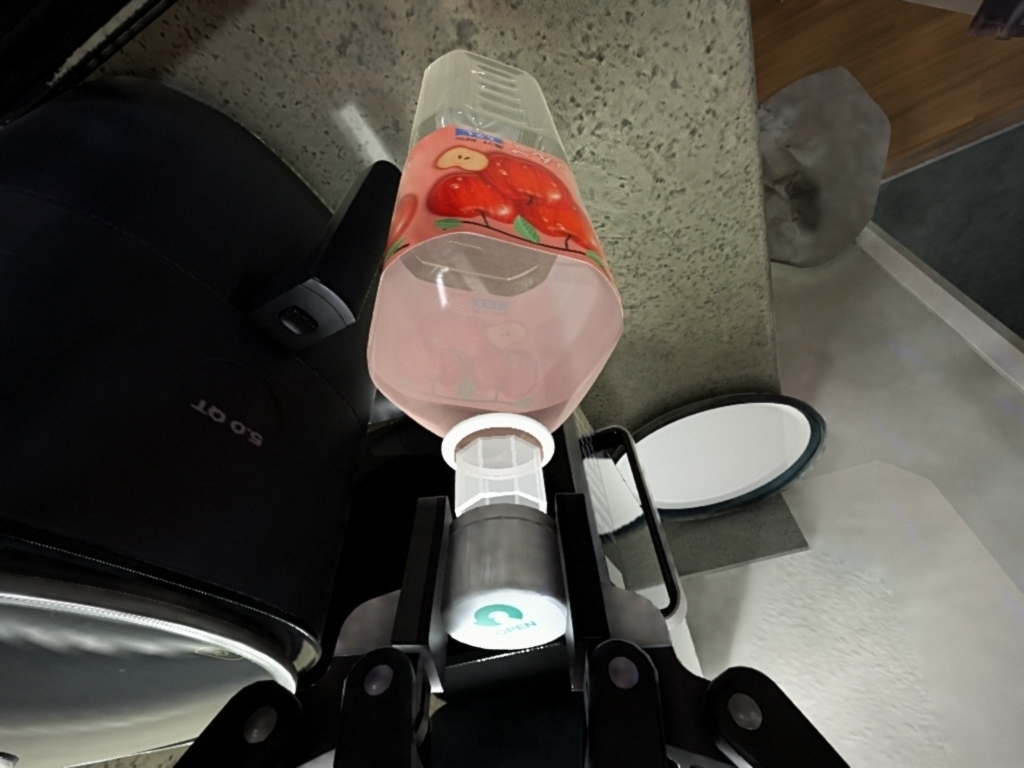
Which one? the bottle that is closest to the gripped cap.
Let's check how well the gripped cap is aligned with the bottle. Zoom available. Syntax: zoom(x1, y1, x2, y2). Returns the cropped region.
zoom(400, 460, 620, 680)
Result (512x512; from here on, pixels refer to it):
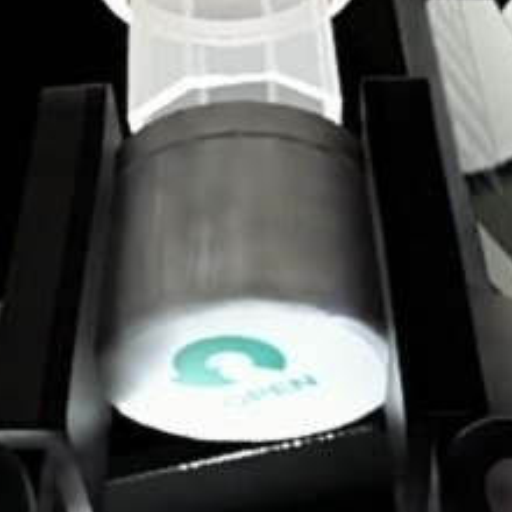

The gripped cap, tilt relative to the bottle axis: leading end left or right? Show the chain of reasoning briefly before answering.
Leading end at (243, 187)
20 mm back along its center line: (243, 368)
If it were straight, that would be at (256, 380)
The difference has a component of 12.2 px left
At about 10.14 px/mm, that's 12.2 / 10.14 = 1.2 mm
Its tail end leans asin(1.2 / 20) = 3° that way, so its leading end points right
Final answer: right

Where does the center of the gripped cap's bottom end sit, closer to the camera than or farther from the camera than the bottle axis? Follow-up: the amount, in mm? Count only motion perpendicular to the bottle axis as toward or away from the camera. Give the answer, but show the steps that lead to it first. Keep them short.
Leading end at (243, 187), bottle at (237, 129)
Gap along the axis ≈ 5.2 mm
Pushed straight on, it lands at (240, 144)
Its miss has a component of 15.7 px farther from the camera
Scale that way ≈ 4.08 px/mm
Offset = 15.7 / 4.08 = 3.8 mm
Final answer: farther, 3.8 mm

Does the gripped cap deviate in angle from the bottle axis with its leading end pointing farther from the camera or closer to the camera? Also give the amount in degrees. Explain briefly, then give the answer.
If it were straight, the gripped cap would be seen about 66° from end-on
It's seen about 56° from end-on
Its tail end leans 66 - 56 = 10° closer to the camera, so its leading end points farther from the camera
Final answer: farther, 10°

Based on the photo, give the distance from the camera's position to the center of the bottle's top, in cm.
12.6 cm

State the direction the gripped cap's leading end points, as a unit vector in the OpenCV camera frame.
[-0.01, -0.61, 0.79]

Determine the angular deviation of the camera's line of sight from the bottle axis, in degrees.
63°

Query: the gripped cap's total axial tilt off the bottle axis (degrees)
10°
